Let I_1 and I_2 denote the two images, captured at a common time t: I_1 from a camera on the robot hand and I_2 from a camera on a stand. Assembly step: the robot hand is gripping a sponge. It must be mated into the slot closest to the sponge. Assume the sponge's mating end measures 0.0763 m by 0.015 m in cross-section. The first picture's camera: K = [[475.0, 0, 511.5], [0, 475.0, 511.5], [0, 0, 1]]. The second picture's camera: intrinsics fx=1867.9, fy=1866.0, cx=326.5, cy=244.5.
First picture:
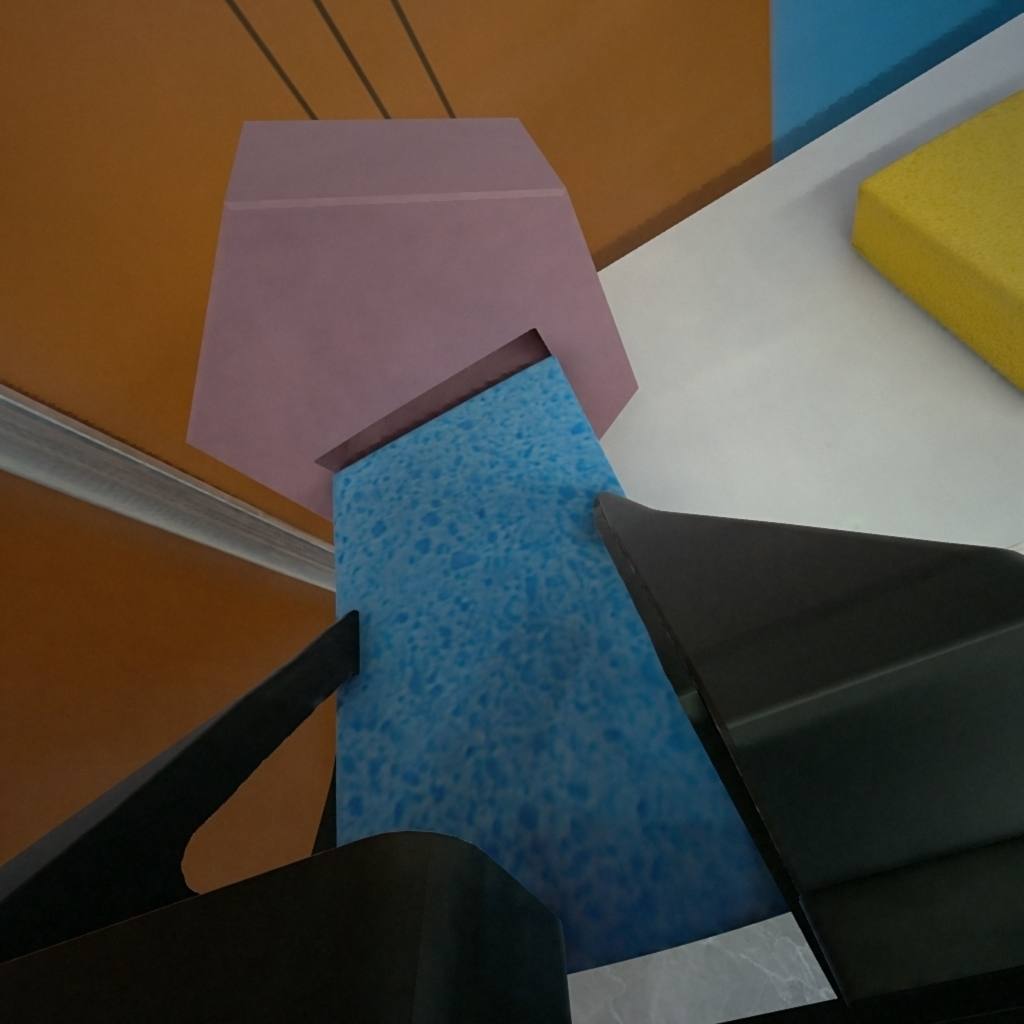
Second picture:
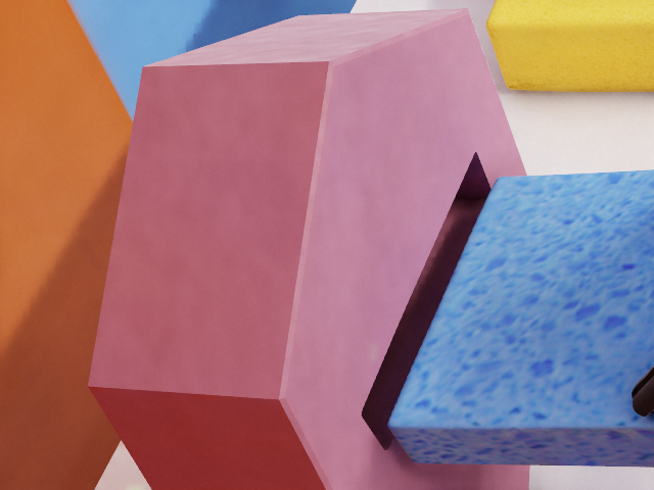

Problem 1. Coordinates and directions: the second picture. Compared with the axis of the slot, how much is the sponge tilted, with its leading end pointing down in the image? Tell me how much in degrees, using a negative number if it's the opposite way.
3
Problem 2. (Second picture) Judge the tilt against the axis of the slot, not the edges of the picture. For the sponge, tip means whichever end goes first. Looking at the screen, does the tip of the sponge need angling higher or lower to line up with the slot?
Higher
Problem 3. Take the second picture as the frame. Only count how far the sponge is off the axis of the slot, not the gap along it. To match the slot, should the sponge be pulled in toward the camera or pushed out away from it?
Pulled in
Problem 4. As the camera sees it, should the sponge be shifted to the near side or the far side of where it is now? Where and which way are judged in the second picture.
the near side
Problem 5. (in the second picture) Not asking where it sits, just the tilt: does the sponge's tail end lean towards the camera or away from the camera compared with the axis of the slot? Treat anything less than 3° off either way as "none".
none
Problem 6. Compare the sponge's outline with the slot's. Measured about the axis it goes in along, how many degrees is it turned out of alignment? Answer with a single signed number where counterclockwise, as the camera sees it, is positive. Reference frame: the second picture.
-2 degrees
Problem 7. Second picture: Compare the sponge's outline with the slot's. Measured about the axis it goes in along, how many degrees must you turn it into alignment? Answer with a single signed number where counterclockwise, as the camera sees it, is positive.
+2 degrees
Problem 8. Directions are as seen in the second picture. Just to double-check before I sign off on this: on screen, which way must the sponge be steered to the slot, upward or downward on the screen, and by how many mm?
Upward, 3.9 mm
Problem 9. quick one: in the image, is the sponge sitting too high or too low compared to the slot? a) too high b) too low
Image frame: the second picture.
b
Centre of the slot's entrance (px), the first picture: (431, 414)
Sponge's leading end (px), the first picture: (447, 430)
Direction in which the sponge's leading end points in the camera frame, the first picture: [-0.23, -0.77, 0.60]
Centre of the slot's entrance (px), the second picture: (432, 297)
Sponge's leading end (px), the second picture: (451, 316)
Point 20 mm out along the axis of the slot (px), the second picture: (518, 301)
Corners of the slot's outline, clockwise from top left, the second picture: (476, 148), (495, 199), (384, 458), (360, 408)
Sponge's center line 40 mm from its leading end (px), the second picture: (627, 313)
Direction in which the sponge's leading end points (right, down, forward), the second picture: [-0.87, 0.03, 0.49]
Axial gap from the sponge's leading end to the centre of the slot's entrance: 2.1 mm
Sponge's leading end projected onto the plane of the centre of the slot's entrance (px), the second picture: (442, 316)
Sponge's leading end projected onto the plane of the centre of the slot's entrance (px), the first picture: (446, 425)
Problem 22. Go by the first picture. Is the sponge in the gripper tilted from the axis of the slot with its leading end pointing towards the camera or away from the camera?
Away
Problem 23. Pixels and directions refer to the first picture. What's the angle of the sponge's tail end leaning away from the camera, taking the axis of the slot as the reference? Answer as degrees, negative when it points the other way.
-3
